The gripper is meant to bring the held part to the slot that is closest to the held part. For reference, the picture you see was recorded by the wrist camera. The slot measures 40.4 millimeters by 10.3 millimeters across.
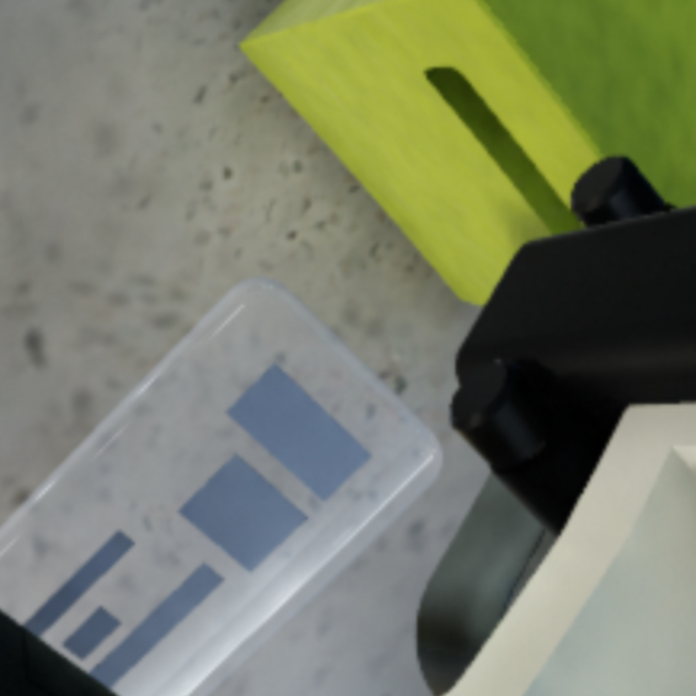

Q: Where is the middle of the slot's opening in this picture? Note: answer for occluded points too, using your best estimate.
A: (535, 189)

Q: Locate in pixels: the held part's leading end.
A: (362, 361)

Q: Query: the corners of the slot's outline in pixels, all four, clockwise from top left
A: (419, 69), (455, 64), (642, 308), (600, 298)

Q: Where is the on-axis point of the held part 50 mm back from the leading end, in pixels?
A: (95, 626)

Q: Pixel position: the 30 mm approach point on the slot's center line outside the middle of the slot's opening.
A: (374, 355)

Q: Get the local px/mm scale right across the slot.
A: 8.0

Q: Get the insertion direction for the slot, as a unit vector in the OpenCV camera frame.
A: [0.70, -0.71, -0.05]

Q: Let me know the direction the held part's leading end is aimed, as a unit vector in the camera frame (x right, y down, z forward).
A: [0.68, -0.70, -0.23]

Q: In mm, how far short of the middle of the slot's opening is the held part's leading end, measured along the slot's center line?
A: 30.6 mm

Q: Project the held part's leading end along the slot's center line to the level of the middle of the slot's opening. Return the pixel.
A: (521, 196)

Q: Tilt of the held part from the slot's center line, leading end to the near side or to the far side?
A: Near side

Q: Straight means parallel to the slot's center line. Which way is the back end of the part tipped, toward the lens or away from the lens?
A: Away from the lens

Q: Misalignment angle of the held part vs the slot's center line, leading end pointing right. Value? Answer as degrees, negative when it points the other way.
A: 0

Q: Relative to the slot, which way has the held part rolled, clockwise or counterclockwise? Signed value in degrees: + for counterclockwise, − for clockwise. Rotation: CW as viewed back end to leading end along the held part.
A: -1

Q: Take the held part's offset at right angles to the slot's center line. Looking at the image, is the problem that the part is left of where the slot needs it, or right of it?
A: It's left of it.

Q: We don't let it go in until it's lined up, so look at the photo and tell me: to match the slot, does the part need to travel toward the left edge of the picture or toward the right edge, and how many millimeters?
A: Toward the right edge, 0.6 mm

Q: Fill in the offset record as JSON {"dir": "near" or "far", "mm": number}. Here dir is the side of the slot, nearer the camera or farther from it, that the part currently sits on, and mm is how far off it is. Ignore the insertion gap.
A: {"dir": "far", "mm": 5.9}
